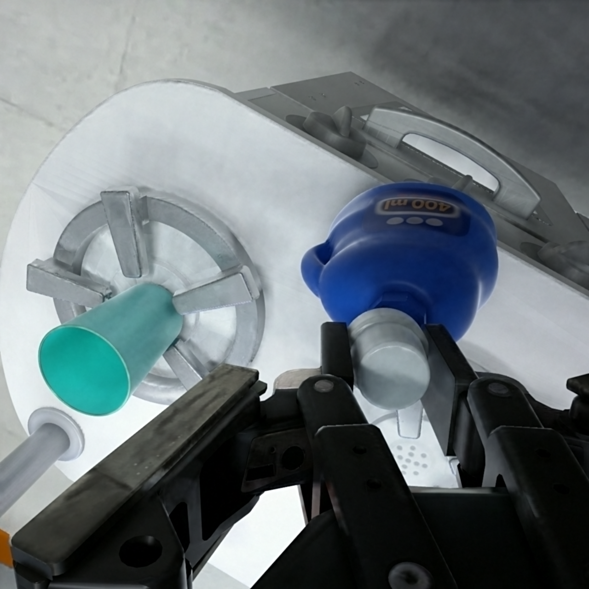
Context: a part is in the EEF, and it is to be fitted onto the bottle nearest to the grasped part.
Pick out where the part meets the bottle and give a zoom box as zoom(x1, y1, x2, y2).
zoom(280, 270, 440, 430)
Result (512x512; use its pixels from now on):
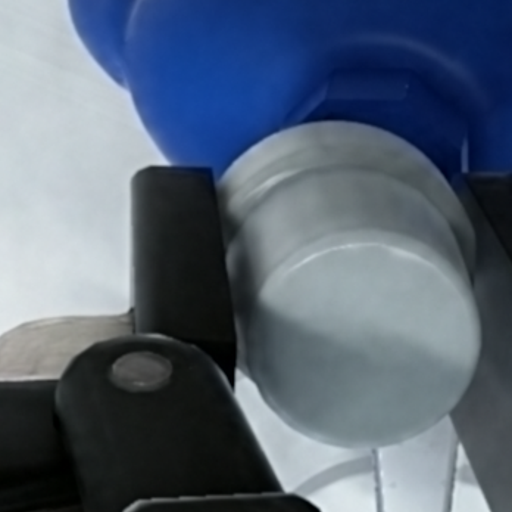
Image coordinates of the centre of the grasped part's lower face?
(329, 248)
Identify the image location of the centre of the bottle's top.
(367, 185)
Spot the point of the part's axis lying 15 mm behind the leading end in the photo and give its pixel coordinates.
(349, 306)
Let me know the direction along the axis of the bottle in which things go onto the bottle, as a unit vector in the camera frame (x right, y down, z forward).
[0.26, -0.38, 0.89]
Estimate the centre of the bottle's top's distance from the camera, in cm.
18.5 cm
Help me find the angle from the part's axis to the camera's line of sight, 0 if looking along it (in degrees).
20.1
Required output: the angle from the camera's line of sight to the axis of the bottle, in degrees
26.4
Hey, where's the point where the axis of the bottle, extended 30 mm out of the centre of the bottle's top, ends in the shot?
(329, 338)
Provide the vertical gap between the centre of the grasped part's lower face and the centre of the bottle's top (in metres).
0.013
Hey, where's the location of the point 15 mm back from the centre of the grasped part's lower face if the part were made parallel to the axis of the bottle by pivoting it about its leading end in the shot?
(307, 329)
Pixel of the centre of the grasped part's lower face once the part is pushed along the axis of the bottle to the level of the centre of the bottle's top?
(345, 189)
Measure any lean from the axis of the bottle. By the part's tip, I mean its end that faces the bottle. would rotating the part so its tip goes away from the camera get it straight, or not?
no
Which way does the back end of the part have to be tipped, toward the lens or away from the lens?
Away from the lens
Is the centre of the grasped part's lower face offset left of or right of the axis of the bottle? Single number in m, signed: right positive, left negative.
-0.002
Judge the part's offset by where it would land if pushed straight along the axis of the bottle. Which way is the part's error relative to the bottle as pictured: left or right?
Left
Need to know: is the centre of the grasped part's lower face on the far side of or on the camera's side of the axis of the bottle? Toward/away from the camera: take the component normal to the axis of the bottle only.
Far side
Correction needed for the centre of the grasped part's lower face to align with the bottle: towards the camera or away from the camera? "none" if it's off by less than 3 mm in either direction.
none
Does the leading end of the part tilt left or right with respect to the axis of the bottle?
Left
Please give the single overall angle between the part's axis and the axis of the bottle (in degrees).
16.2
